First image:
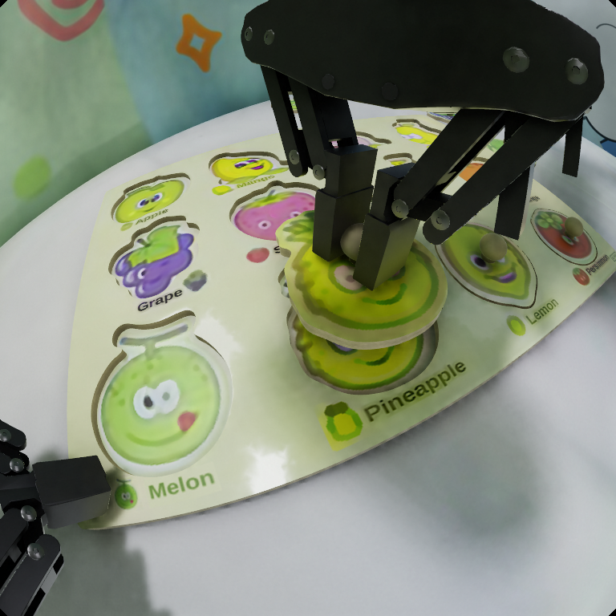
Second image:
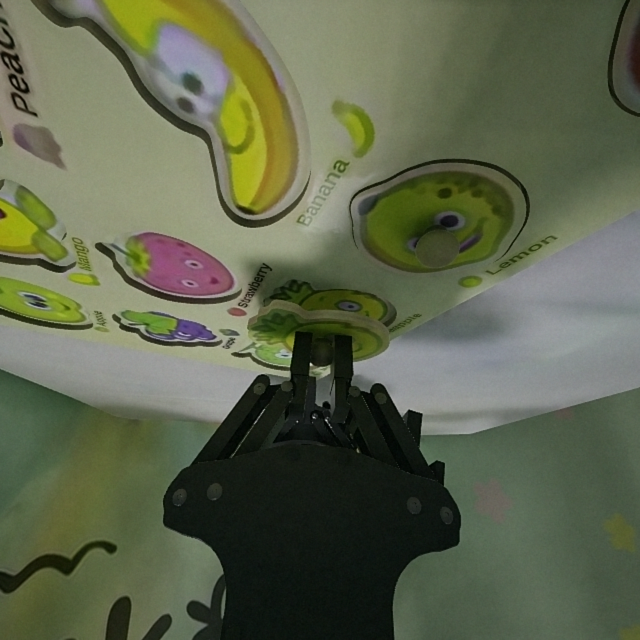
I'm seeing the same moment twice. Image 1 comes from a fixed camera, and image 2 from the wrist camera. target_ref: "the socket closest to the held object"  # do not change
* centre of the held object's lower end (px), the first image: [355, 265]
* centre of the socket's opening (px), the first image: [354, 306]
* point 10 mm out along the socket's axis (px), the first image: [356, 287]
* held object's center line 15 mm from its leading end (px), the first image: [357, 228]
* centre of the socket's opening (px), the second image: [330, 313]
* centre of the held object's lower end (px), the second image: [319, 332]
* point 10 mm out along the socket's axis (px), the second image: [329, 332]
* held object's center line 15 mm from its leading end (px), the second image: [317, 364]
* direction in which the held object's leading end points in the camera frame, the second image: [0.06, -0.89, 0.46]
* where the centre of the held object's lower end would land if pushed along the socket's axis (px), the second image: [320, 307]
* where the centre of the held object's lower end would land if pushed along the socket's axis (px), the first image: [353, 290]
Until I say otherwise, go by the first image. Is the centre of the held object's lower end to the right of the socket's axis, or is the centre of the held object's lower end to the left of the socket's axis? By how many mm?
left, 1.0 mm
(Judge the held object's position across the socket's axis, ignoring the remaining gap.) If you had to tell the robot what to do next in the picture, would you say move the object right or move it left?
I'd say move it right.
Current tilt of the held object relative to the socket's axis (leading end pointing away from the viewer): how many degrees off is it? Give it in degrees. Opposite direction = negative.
-1
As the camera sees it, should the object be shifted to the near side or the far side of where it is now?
the near side
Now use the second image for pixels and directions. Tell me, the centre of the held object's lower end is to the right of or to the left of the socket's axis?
left
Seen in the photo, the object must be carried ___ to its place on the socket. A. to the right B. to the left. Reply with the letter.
A
